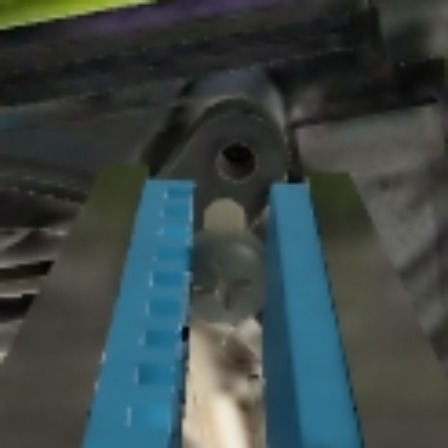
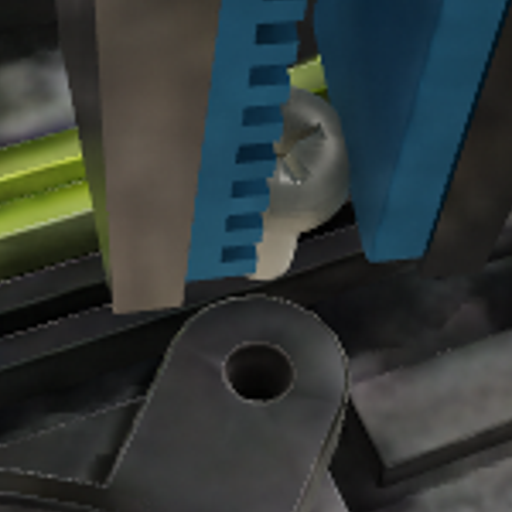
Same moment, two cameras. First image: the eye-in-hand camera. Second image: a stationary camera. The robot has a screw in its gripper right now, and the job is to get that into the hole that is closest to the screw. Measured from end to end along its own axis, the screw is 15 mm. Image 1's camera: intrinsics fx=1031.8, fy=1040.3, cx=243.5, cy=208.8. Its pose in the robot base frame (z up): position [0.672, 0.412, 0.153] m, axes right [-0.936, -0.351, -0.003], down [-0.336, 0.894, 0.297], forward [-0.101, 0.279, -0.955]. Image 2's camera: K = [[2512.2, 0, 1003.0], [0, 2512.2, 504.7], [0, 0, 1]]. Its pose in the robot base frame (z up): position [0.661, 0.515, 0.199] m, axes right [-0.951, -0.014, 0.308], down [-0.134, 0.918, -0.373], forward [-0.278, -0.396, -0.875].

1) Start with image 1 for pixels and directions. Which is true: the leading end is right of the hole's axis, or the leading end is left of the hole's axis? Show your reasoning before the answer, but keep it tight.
Leading end at (224, 216), hole at (237, 162)
Gap along the axis ≈ 18.8 mm
Pushed straight in, it lands at (228, 166)
Its miss has a component of 8.8 px left
Scale that way ≈ 8.77 px/mm
Offset = 8.8 / 8.77 = 1.0 mm
=> left

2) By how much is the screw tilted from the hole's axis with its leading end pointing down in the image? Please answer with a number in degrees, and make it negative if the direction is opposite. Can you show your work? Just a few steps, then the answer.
Leading end at (224, 216)
10 mm back along its center line: (223, 259)
If it were straight, that would be at (222, 251)
The difference has a component of 7.9 px down in the image
At about 10.84 px/mm, that's 7.9 / 10.84 = 0.7 mm
Its back end leans asin(0.7 / 10) = 4° that way, so its leading end points up in the image
=> -4
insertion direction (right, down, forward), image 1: [0.00, -0.30, 0.95]
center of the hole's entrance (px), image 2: (259, 372)
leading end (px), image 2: (259, 252)
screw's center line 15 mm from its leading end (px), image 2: (280, 145)
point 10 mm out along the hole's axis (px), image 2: (266, 306)
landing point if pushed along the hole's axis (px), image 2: (245, 381)

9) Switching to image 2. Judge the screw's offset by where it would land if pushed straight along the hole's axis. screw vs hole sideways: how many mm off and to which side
0.8 mm, left

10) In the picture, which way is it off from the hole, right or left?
left
